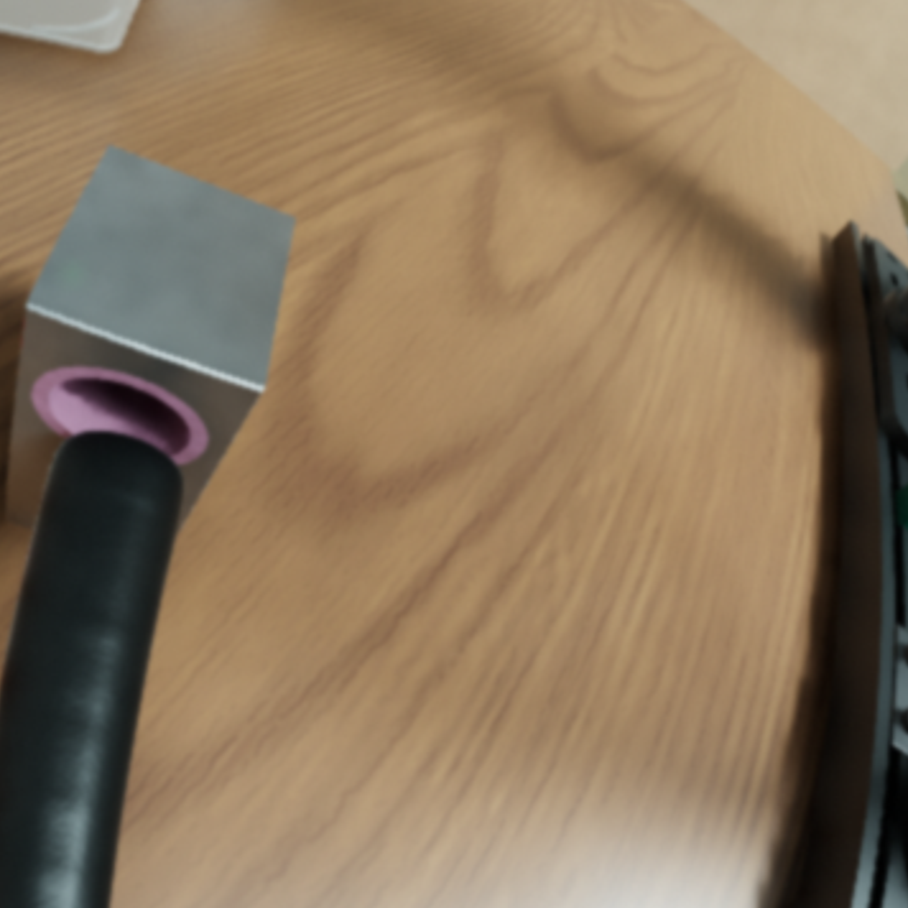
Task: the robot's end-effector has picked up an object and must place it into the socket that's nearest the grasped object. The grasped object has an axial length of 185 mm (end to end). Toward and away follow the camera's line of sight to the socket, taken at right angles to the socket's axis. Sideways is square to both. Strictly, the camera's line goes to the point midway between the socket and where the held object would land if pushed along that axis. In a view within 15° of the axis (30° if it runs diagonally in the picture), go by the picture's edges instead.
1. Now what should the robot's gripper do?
Shift the object 2.3 mm to the left and 2.9 mm toward the viewer. Then push it straight in.
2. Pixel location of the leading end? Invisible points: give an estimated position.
x=125, y=453
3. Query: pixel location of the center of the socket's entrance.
x=118, y=420
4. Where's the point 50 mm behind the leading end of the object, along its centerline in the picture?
x=50, y=806
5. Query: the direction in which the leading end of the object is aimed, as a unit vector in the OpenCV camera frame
[-0.02, -0.69, 0.72]
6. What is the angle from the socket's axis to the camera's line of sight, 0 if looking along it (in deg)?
58°
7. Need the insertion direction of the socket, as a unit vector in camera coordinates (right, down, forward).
[-0.02, -0.71, 0.71]
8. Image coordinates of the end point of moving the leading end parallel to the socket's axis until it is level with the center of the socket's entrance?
x=130, y=435
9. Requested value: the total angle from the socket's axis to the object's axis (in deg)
1°
